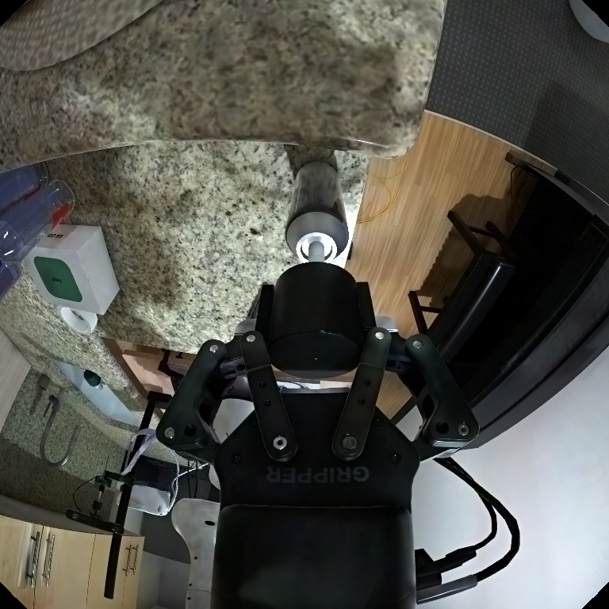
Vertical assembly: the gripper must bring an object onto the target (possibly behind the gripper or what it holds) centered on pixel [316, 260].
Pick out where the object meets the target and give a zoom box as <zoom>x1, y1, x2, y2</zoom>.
<zoom>250, 220, 380, 350</zoom>
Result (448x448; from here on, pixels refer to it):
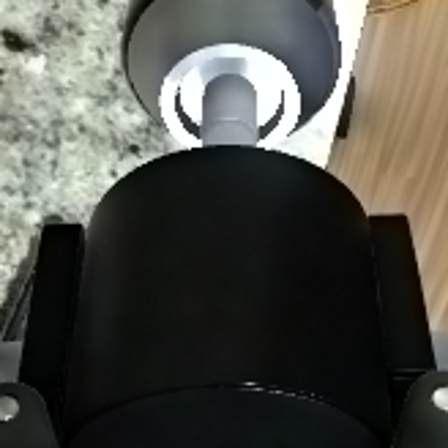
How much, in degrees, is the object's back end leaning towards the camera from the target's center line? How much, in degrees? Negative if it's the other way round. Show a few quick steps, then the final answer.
If it were straight, the object would be seen about 42° from end-on
It's seen about 48° from end-on
Its back end leans 48 - 42 = 6° further from the camera, so its leading end points nearer to the camera
Answer: -6
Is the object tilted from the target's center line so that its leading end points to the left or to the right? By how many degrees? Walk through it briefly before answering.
Leading end at [229, 250]
30 mm back along its center line: [227, 389]
If it were straight, that would be at [226, 378]
The difference has a component of 0.4 px to the right
At about 6.28 px/mm, that's 0.4 / 6.28 = 0.1 mm
Its back end leans asin(0.1 / 30) = 0° that way
Answer: 0 deg
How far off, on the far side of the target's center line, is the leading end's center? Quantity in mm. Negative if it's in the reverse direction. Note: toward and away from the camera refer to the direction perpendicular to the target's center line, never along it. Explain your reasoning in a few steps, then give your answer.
Leading end at [229, 250], target at [229, 142]
Gap along the axis ≈ 32.2 mm
Pushed straight on, it lands at [231, 144]
Its miss has a component of 1.9 px further from the camera
Scale that way ≈ 3.94 px/mm
Offset = 1.9 / 3.94 = 0.5 mm
Answer: 0.5
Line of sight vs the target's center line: 36 deg
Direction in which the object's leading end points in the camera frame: [0.04, -0.77, 0.64]
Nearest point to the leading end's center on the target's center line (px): [227, 248]
